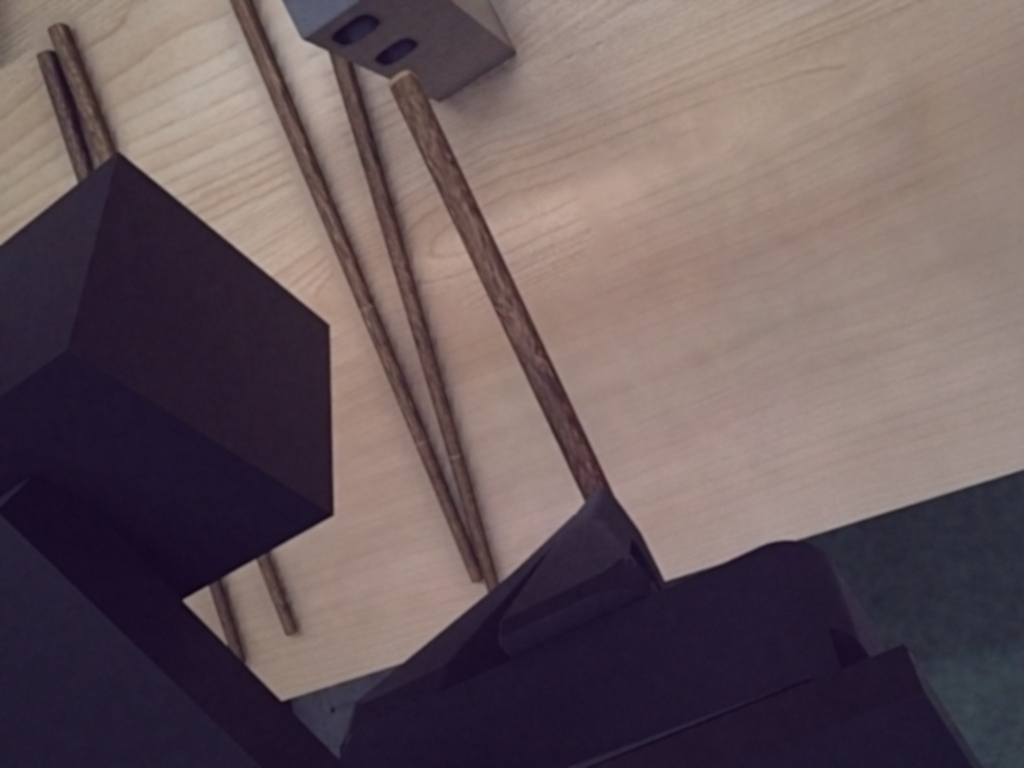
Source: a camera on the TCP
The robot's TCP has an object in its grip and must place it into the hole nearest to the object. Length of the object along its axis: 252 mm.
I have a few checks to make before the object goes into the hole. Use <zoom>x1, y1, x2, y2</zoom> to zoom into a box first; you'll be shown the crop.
<zoom>280, 0, 520, 240</zoom>
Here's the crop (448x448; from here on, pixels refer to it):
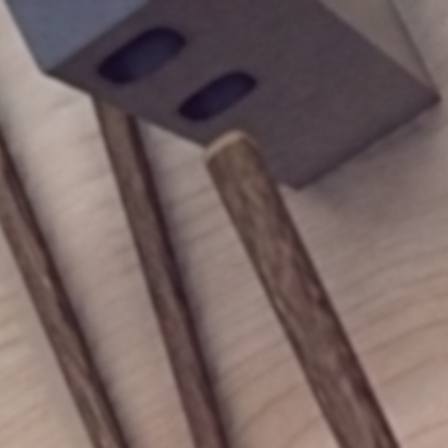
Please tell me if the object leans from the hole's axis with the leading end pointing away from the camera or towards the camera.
away
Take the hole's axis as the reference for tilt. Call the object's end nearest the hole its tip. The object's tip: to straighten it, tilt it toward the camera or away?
Toward, by 18°.
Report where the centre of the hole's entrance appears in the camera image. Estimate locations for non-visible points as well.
[142, 56]
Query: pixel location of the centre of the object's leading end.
[228, 149]
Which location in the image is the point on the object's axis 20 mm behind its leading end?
[281, 263]
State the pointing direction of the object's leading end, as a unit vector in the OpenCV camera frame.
[-0.39, -0.86, 0.32]
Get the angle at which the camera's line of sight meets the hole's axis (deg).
67
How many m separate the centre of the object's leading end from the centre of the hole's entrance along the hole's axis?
0.0169 m
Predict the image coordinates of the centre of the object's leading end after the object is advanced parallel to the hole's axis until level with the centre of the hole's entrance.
[173, 40]
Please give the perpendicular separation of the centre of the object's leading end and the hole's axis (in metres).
0.0048
